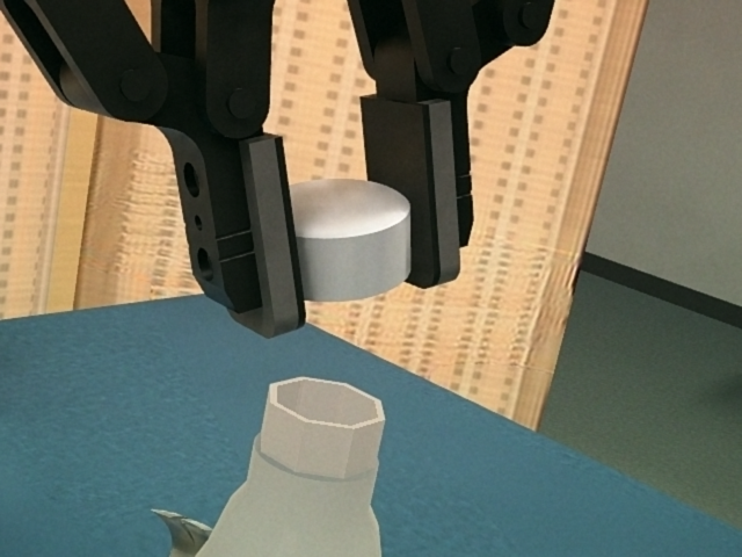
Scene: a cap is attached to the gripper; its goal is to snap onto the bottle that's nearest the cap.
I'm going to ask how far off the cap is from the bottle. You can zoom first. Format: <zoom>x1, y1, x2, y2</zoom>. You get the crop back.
<zoom>190, 130, 570, 510</zoom>
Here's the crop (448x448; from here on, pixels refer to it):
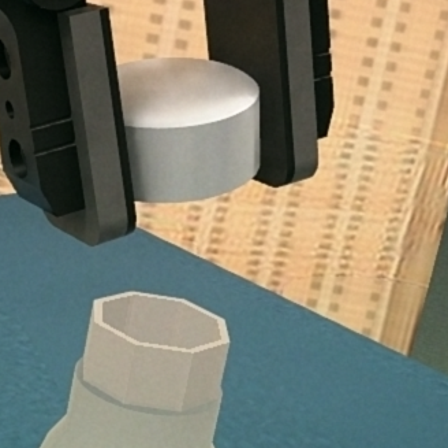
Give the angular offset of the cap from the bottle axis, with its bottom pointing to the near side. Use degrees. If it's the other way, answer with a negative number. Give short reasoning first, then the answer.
If it were straight, the cap would be seen about 75° from end-on
It's seen about 66° from end-on
Its back end leans 75 - 66 = 9° to the near side, so its bottom points to the far side
Answer: -9
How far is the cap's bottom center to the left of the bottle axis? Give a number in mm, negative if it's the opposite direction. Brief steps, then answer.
Bottom at (170, 163), bottle at (161, 320)
Gap along the axis ≈ 26.4 mm
Pushed straight on, it lands at (142, 306)
Its miss has a component of 20.9 px left
Scale that way ≈ 5.76 px/mm
Offset = 20.9 / 5.76 = 3.6 mm
Answer: 3.6
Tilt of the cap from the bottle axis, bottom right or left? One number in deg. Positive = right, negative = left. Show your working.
Bottom at (170, 163)
10 mm back along its center line: (168, 108)
If it were straight, that would be at (181, 107)
The difference has a component of 12.5 px left
At about 5.98 px/mm, that's 12.5 / 5.98 = 2.1 mm
Its back end leans asin(2.1 / 10) = 12° that way, so its bottom points right
Answer: 12
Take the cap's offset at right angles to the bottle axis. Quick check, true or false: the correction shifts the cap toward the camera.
True
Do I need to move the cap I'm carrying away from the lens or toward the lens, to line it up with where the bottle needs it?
I need to move it toward the lens.
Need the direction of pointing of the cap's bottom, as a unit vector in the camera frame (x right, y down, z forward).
[0.02, 0.91, 0.42]
